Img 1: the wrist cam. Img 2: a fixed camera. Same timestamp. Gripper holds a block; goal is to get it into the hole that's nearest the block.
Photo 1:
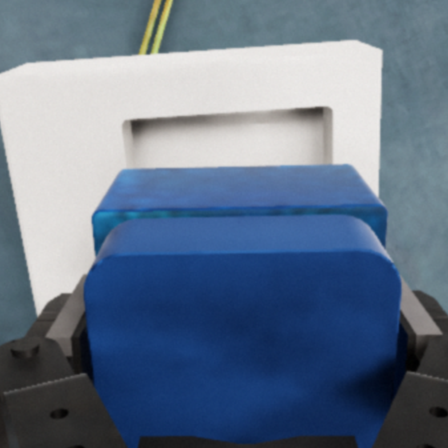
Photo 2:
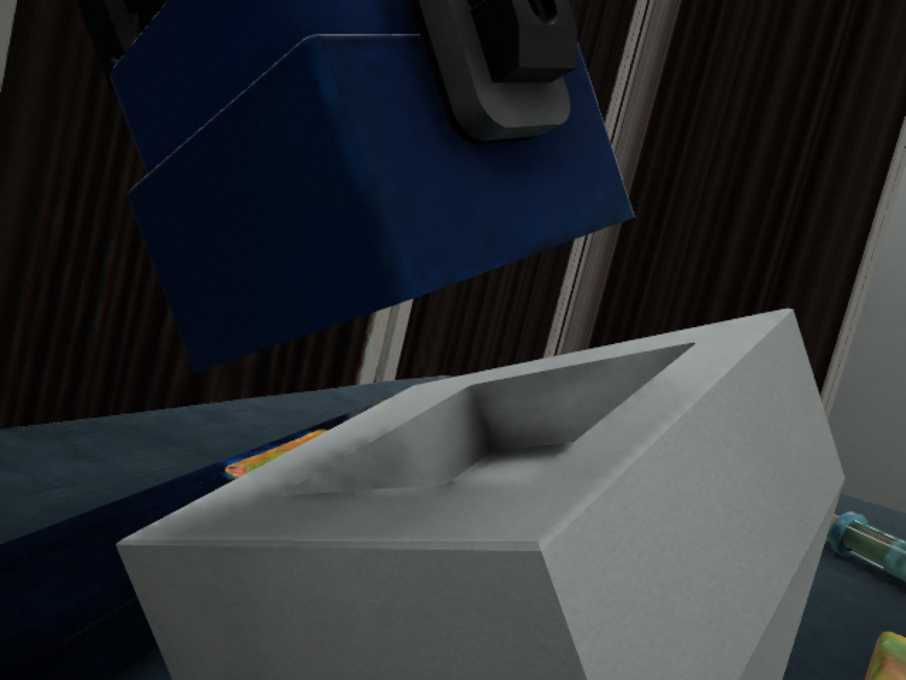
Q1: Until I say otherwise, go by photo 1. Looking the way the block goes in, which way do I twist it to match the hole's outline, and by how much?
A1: Counterclockwise, 2.4°
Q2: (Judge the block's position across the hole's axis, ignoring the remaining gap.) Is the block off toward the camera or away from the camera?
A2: away from the camera
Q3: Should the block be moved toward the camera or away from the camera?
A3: toward the camera
